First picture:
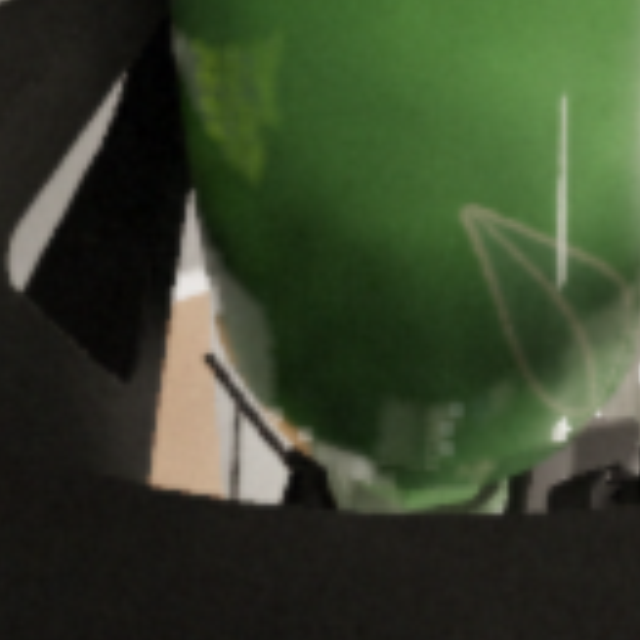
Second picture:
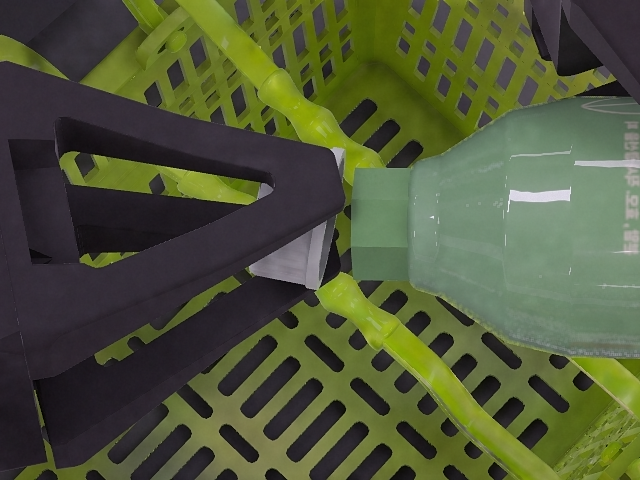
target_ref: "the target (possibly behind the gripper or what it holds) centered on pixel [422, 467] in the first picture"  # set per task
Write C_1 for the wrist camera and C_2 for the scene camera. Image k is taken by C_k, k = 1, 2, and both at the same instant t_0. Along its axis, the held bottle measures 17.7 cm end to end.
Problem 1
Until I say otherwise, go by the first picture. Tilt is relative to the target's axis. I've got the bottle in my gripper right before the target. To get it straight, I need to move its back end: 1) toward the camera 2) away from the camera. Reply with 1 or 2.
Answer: 2
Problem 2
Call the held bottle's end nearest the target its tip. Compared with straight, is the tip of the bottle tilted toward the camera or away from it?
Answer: The tip is tilted 10° away from the camera.
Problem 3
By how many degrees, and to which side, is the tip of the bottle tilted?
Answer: 4° to the left
